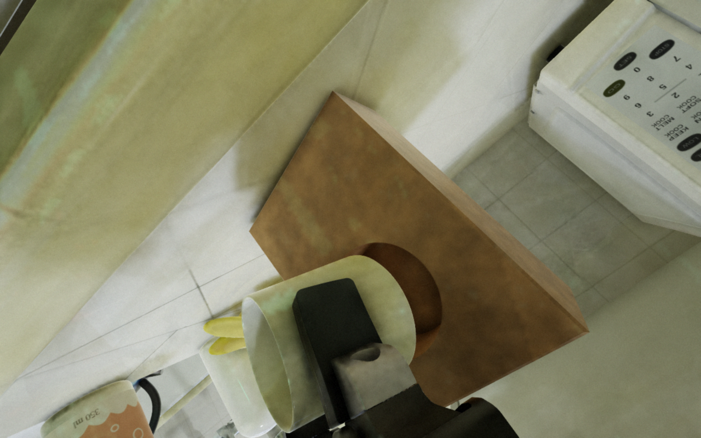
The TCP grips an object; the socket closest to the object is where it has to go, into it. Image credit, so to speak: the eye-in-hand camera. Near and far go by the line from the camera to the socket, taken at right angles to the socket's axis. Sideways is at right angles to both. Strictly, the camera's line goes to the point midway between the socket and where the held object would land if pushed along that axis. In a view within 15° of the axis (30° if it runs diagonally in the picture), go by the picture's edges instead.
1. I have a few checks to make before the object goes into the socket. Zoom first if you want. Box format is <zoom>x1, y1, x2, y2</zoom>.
<zoom>180, 130, 480, 430</zoom>
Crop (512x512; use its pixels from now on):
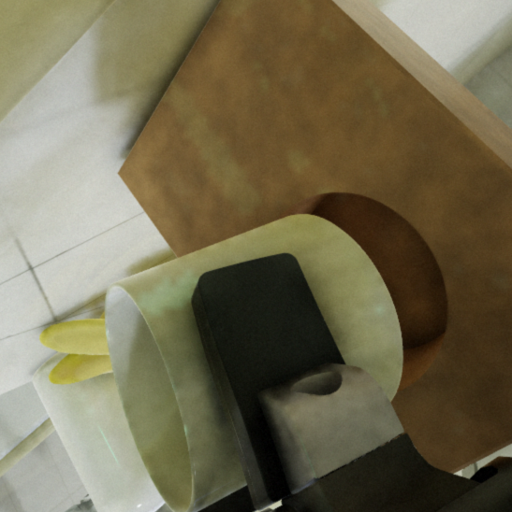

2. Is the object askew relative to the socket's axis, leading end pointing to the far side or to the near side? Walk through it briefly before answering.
If it were straight, the object would be seen about 38° from end-on
It's seen about 57° from end-on
Its rear end leans 57 - 38 = 19° to the far side, so its leading end points to the near side
=> near side

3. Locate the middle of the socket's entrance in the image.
[337, 296]

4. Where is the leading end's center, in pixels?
[323, 311]

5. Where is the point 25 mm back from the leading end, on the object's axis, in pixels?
[248, 350]

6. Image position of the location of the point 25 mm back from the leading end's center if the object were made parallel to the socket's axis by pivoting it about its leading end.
[273, 353]

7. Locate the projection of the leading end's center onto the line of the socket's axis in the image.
[320, 311]

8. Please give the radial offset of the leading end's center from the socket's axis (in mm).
1.0 mm
